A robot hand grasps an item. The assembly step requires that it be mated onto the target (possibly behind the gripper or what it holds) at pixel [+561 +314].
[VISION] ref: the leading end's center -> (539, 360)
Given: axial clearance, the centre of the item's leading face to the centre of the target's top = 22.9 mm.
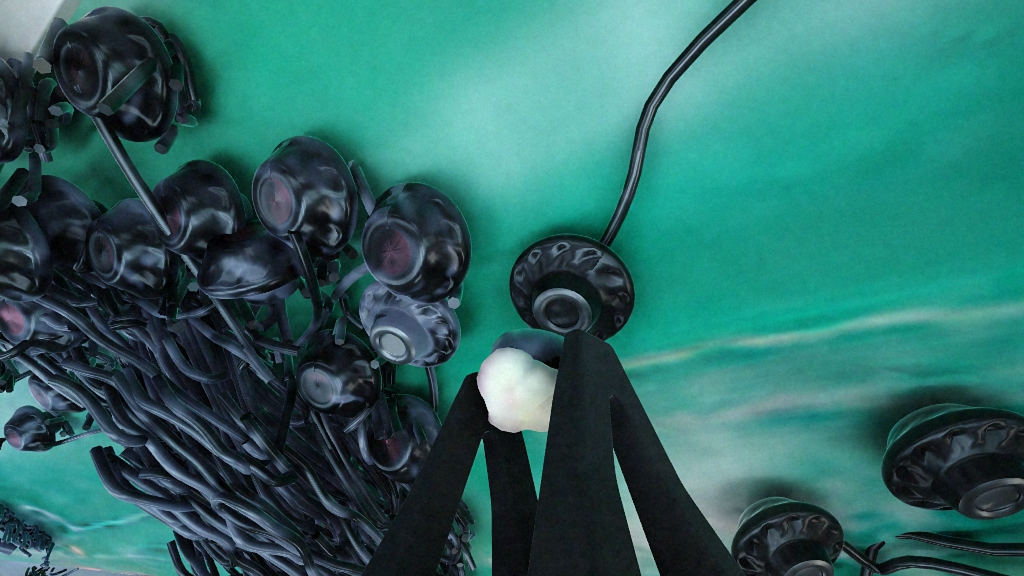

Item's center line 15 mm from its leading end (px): (527, 412)
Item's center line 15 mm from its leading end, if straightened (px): (522, 402)
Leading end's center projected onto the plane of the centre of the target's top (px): (558, 311)
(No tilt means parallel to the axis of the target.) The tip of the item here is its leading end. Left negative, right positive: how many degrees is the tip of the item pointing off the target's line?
-7.1°
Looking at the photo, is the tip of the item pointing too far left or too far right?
It's pointing too far left.
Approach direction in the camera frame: [0.30, -0.51, 0.81]
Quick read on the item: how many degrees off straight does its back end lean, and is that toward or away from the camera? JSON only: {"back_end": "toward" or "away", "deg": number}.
{"back_end": "away", "deg": 11.6}
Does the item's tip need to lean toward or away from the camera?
It needs to lean away from the camera.
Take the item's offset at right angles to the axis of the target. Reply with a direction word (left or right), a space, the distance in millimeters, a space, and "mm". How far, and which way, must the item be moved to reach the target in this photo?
right 1.4 mm
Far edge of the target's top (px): (553, 337)
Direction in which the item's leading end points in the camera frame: [0.22, -0.69, 0.68]
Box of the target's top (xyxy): [531, 288, 592, 339]
